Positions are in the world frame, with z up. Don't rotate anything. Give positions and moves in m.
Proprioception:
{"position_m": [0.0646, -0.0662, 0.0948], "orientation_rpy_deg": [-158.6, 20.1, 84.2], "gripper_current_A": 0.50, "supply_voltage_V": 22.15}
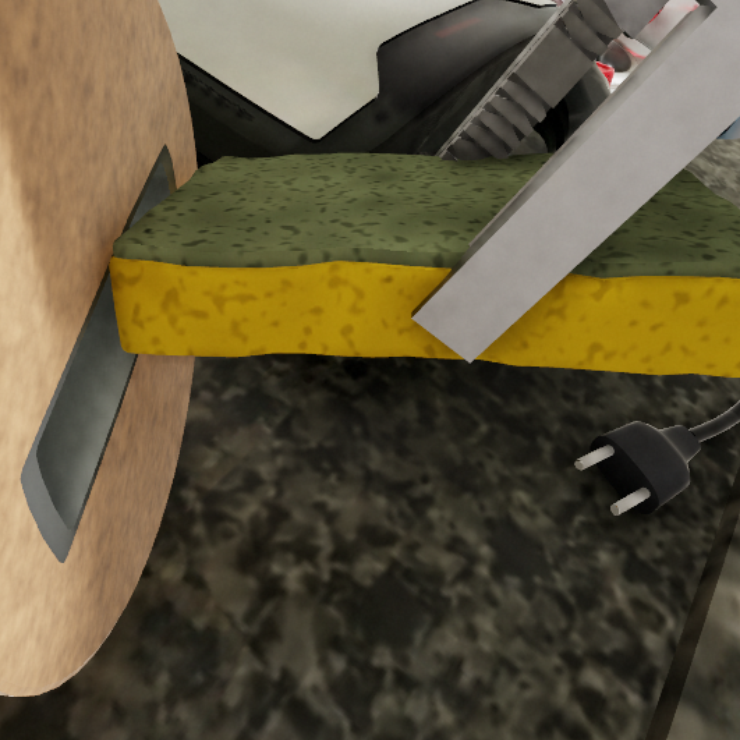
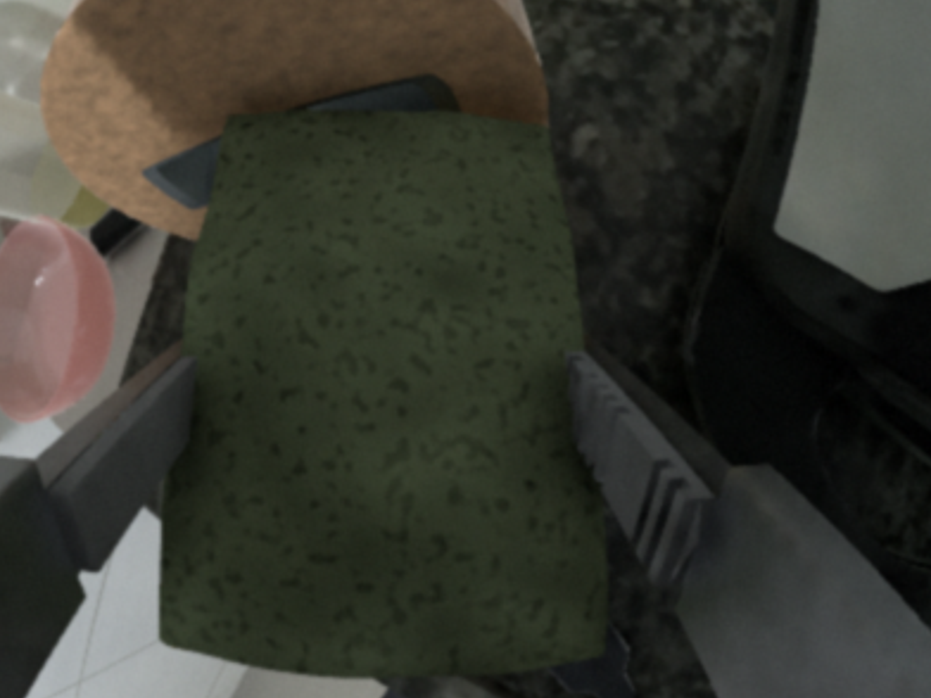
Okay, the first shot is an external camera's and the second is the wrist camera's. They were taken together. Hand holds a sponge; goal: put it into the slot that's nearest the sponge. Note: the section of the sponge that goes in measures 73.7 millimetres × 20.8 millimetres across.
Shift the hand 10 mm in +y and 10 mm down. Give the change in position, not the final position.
[0.0000, 0.0100, -0.0100]
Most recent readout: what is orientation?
[-158.6, 20.1, 84.2]
